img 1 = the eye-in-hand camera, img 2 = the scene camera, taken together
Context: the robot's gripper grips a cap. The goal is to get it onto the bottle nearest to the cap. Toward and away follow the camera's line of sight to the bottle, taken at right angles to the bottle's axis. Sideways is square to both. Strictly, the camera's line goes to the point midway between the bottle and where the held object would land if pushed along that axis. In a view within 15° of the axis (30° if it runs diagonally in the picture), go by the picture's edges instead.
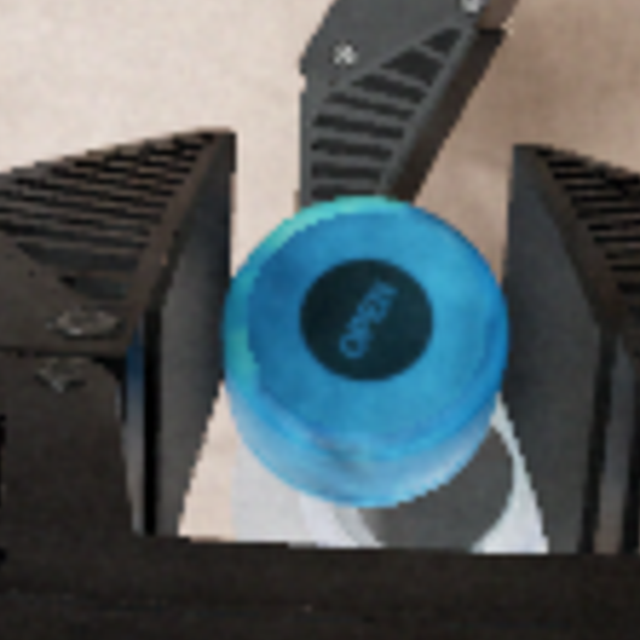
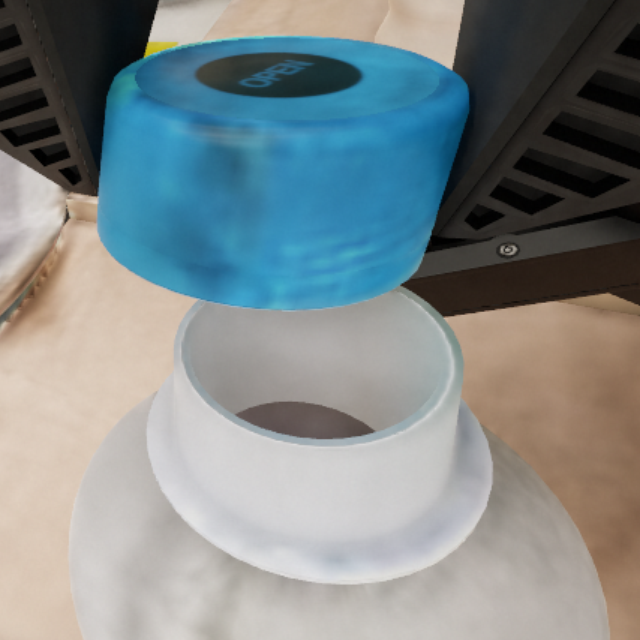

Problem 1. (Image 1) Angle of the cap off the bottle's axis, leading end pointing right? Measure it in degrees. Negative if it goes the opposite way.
-8
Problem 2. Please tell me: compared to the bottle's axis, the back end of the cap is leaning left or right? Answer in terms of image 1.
Right
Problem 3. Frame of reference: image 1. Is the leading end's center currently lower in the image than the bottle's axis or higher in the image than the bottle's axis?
Higher
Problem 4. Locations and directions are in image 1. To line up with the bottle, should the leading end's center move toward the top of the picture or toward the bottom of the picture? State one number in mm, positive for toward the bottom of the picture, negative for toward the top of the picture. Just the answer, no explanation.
10.1
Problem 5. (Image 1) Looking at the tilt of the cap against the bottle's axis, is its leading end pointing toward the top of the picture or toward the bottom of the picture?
Down
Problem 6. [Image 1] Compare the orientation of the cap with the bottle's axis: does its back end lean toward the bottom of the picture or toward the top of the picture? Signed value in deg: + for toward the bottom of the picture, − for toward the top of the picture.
-14
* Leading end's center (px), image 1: [361, 378]
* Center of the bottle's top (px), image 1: [421, 470]
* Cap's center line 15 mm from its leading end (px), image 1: [366, 327]
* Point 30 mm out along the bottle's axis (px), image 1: [400, 450]
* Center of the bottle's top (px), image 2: [305, 348]
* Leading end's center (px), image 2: [245, 230]
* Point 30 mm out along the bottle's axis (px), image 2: [319, 88]
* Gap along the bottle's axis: 6.8 mm
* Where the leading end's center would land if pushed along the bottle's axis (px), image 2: [247, 275]
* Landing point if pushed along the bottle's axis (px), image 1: [367, 386]
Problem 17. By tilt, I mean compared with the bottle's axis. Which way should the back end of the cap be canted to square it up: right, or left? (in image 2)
It should be canted left.
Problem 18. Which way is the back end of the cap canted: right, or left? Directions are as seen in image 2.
It's canted right.
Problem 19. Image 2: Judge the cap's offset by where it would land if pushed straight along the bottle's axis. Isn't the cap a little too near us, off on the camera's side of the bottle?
No
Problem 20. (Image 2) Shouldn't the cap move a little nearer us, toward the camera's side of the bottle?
Yes
